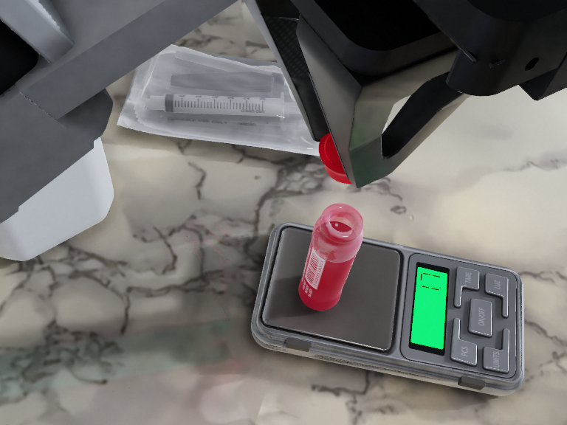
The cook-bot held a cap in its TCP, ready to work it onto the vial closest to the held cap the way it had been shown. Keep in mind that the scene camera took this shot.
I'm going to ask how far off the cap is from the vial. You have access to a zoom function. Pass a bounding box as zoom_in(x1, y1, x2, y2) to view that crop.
zoom_in(260, 90, 430, 260)
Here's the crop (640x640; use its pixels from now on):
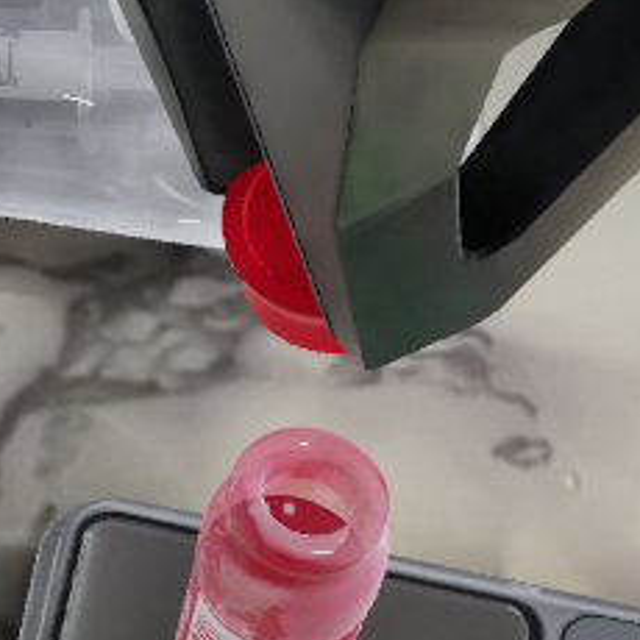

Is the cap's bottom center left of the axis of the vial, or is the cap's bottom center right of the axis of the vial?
left

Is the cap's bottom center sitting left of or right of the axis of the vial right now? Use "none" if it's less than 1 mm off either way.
left

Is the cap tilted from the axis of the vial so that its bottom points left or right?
right

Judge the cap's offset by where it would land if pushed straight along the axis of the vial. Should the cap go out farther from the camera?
Yes

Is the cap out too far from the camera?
No

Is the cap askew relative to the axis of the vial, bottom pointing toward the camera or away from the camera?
away

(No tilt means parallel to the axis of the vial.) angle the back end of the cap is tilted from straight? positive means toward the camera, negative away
+10°

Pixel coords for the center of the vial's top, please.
x=310, y=490

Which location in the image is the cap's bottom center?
x=338, y=270

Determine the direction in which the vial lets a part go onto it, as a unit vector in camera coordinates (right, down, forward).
[-0.09, 0.53, 0.84]

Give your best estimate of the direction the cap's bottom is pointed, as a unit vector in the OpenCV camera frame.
[0.12, 0.43, 0.90]

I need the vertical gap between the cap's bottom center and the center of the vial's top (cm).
3.53 cm

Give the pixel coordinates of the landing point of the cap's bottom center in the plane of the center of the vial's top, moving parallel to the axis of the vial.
x=272, y=492
